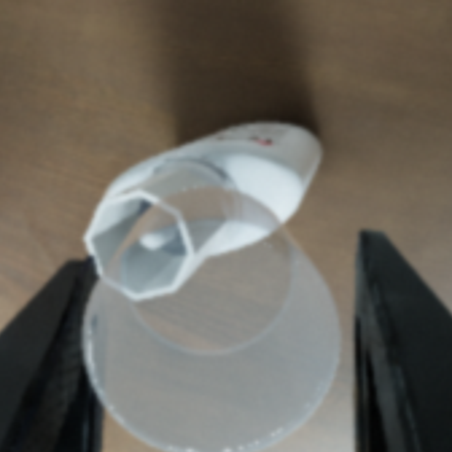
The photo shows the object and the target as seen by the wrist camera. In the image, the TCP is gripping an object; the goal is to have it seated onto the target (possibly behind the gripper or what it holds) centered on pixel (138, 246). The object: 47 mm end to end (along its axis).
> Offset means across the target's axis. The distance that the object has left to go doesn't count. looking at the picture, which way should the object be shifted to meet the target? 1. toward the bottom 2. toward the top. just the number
1
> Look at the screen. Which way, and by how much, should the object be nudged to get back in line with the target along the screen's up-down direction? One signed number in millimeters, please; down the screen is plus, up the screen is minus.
+3 mm
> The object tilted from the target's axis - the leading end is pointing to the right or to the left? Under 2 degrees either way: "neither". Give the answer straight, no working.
left
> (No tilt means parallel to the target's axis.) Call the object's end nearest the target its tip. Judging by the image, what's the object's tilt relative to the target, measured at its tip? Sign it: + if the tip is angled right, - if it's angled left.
-14°
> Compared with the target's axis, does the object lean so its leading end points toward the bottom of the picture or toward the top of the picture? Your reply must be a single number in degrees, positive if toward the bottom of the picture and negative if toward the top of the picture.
+6
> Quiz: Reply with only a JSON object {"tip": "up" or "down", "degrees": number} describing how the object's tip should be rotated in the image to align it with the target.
{"tip": "up", "degrees": 6}
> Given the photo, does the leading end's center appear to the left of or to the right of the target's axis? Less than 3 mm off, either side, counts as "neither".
right
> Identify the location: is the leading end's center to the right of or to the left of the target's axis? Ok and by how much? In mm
right, 22 mm
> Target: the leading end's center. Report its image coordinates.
(209, 272)
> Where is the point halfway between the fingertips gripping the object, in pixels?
(218, 297)
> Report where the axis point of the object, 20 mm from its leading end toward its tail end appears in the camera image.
(209, 297)
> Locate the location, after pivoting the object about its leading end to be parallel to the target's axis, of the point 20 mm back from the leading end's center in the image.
(178, 309)
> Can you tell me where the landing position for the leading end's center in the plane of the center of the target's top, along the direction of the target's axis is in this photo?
(237, 238)
